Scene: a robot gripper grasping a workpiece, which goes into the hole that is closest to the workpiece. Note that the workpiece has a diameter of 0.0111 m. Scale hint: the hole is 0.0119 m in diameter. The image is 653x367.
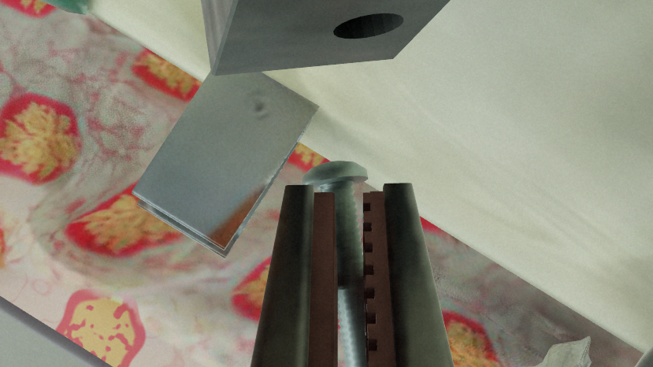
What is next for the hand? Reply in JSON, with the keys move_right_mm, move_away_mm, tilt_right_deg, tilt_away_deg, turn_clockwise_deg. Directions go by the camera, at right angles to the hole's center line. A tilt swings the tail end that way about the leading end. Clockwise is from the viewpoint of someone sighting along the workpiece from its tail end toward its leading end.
{"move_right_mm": 9.9, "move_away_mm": -3.0, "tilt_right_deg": 1, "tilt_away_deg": 2, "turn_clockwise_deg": 0}
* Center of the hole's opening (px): (368, 26)
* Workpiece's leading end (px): (332, 163)
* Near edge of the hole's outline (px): (367, 14)
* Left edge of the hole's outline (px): (333, 32)
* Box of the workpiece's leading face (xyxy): [302, 156, 361, 170]
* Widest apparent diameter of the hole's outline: 71 px
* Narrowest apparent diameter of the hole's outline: 22 px
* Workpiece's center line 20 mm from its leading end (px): (350, 283)
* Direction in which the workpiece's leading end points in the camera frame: [-0.15, -0.97, 0.20]
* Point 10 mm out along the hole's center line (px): (378, 84)
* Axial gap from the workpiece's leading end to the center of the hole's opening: 21.3 mm
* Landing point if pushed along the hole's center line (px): (311, 42)
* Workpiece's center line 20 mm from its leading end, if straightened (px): (352, 283)
